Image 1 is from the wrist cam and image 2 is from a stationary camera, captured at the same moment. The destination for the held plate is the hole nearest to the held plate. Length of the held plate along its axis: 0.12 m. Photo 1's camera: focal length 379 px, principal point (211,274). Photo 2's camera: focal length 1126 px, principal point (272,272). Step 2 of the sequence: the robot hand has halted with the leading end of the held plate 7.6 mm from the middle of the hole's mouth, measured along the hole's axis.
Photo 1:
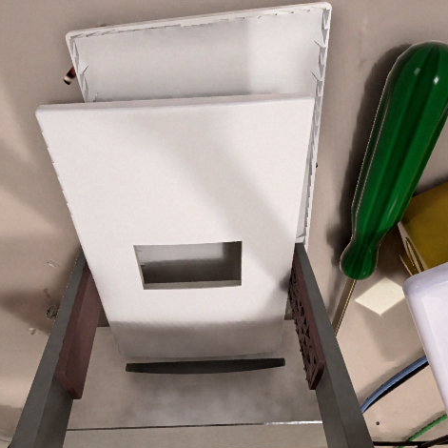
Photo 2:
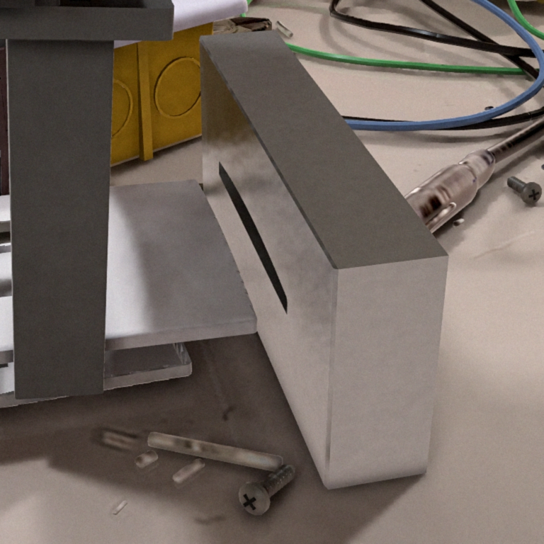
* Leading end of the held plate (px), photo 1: (199,352)
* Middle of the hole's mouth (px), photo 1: (205,367)
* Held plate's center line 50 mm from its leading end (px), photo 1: (192,280)
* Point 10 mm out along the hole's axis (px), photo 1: (204,355)
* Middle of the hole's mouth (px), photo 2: (249,225)
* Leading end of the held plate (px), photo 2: (224,243)
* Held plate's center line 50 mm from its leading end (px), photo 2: (39,261)
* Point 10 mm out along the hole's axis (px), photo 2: (213,229)
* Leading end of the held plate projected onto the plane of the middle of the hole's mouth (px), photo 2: (251,240)
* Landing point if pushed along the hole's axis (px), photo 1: (200,361)
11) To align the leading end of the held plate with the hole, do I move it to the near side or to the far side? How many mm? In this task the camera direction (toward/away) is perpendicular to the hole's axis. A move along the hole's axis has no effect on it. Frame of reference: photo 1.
Near side, 3.7 mm
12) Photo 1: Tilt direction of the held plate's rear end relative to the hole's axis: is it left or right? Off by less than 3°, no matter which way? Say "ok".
ok
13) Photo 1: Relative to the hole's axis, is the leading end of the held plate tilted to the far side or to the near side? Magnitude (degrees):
Far side, 1°
